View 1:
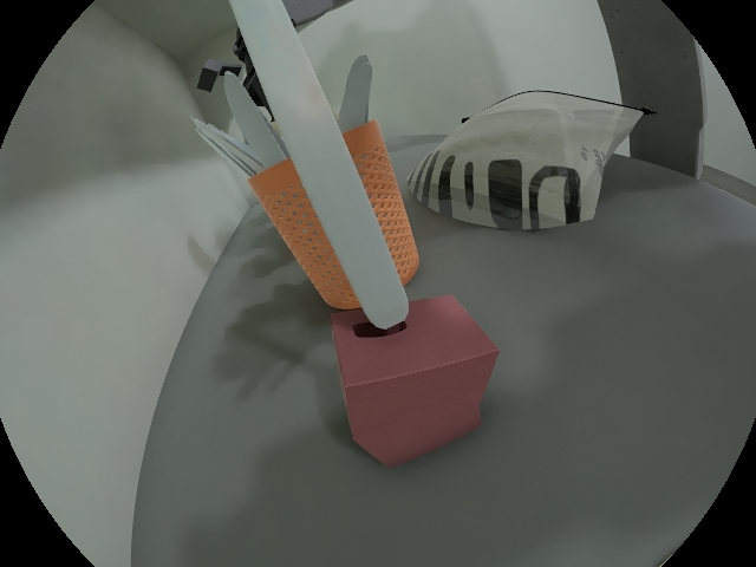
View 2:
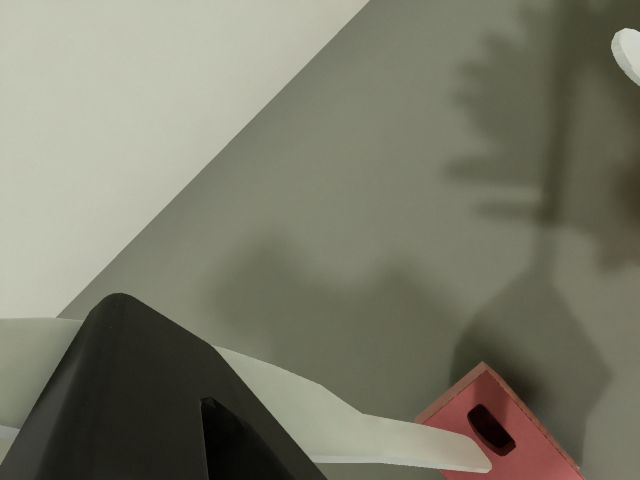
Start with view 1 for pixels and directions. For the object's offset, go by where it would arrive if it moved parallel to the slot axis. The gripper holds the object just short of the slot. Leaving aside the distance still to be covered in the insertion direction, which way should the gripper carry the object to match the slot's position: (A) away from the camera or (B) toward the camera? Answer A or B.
A
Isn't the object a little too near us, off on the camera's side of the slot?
Yes
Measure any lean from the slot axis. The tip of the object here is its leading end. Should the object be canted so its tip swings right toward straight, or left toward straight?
Left
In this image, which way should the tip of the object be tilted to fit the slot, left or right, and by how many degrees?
Left, 19 degrees
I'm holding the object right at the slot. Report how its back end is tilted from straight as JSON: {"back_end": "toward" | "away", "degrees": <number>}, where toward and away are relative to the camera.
{"back_end": "toward", "degrees": 7}
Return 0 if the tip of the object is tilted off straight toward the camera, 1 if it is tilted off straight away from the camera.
1
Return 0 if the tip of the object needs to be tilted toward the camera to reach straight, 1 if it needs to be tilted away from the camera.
0
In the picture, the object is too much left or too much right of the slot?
Too much right
